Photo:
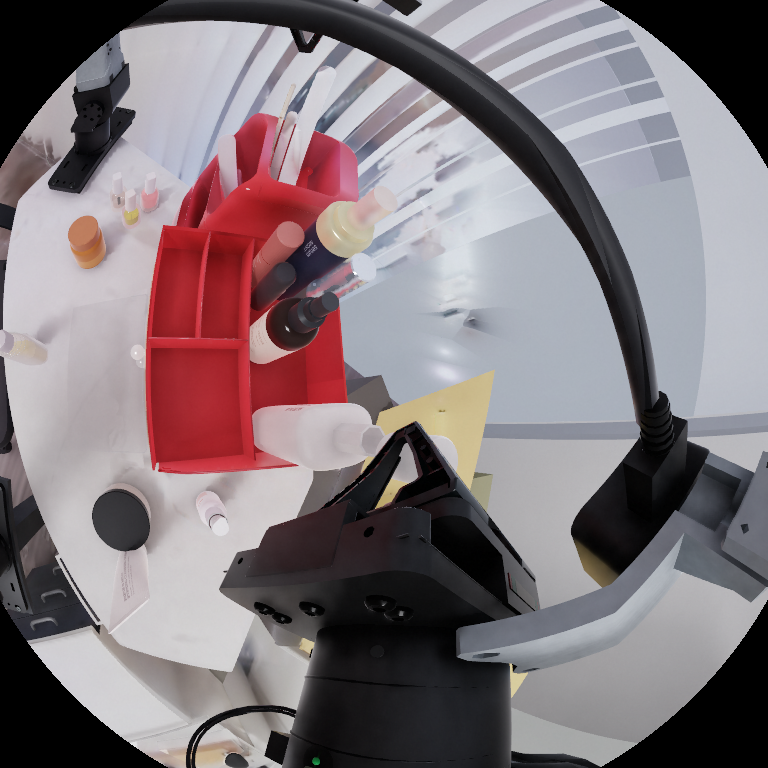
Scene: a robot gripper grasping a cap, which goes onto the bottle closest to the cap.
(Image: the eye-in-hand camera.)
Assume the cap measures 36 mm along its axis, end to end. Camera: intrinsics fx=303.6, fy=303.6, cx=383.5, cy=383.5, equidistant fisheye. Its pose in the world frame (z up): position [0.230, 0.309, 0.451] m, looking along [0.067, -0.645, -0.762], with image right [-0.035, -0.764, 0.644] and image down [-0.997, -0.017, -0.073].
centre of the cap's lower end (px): (395, 455)
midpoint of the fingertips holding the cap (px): (422, 447)
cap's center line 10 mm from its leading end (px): (406, 457)
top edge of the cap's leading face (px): (398, 432)
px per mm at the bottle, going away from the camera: 1.3
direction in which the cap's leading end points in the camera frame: [-0.55, 0.09, 0.83]
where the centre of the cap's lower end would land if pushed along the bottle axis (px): (371, 451)

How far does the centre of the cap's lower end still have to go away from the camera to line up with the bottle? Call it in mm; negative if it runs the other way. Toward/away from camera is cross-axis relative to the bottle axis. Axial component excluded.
+0.5

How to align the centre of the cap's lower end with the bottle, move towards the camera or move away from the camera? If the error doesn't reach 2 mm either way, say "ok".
ok

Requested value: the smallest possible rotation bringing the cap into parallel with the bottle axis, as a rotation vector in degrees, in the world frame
[7, -1, 0]

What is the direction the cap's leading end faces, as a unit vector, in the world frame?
[-0.01, -0.12, -0.99]

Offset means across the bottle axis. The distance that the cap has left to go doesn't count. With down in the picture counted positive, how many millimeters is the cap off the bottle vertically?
6.8 mm

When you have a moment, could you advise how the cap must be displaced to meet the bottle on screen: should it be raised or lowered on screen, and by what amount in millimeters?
Raised, 6.8 mm

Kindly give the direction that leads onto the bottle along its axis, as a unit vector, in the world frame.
[0.00, 0.00, -1.00]
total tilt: 7°
